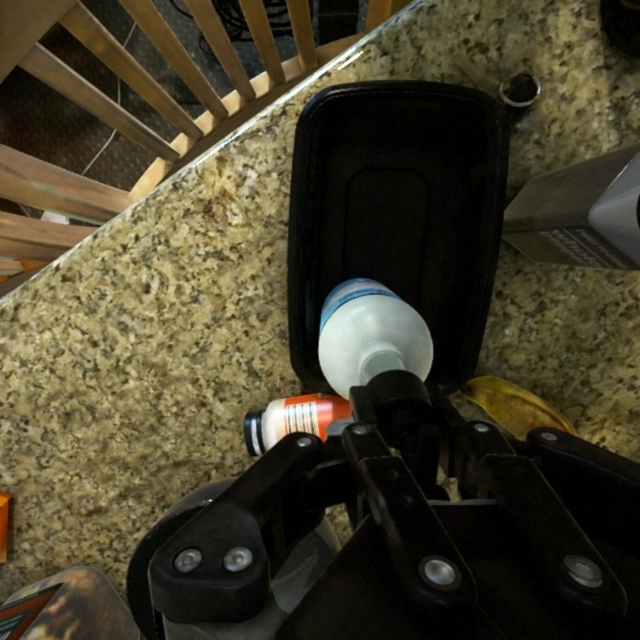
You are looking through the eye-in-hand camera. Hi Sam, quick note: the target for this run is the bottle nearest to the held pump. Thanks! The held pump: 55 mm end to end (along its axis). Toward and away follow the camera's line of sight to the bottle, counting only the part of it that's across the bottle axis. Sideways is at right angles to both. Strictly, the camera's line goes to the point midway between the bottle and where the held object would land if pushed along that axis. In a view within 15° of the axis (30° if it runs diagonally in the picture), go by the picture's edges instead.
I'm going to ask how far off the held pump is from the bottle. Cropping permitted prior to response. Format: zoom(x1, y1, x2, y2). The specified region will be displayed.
zoom(280, 320, 470, 510)
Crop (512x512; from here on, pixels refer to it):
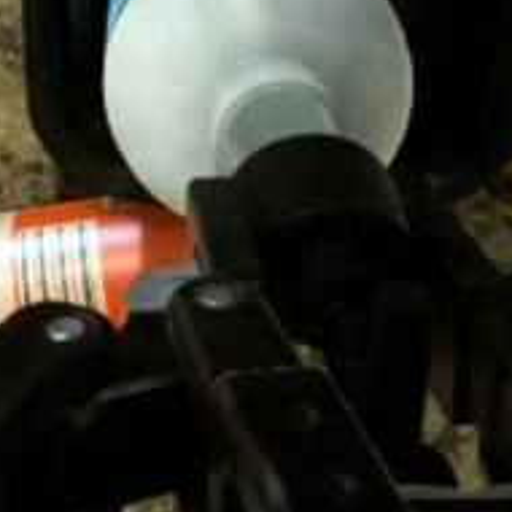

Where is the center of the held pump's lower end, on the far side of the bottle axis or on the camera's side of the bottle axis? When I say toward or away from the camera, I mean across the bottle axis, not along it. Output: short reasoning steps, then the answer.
Leading end at (306, 199), bottle at (281, 143)
Gap along the axis ≈ 17.2 mm
Pushed straight on, it lands at (289, 162)
Its miss has a component of 20.2 px away from the camera
Scale that way ≈ 5.21 px/mm
Offset = 20.2 / 5.21 = 3.9 mm
Answer: Far side

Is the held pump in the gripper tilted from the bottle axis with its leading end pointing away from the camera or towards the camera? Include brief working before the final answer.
If it were straight, the held pump would be seen about 25° from end-on
It's seen about 41° from end-on
Its rear end leans 41 - 25 = 16° away from the camera, so its leading end points towards the camera
Answer: Towards
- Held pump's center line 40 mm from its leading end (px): (363, 400)
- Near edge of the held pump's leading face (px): (275, 137)
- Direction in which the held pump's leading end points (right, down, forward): [-0.01, -0.48, 0.88]
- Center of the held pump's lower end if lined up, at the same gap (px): (297, 179)
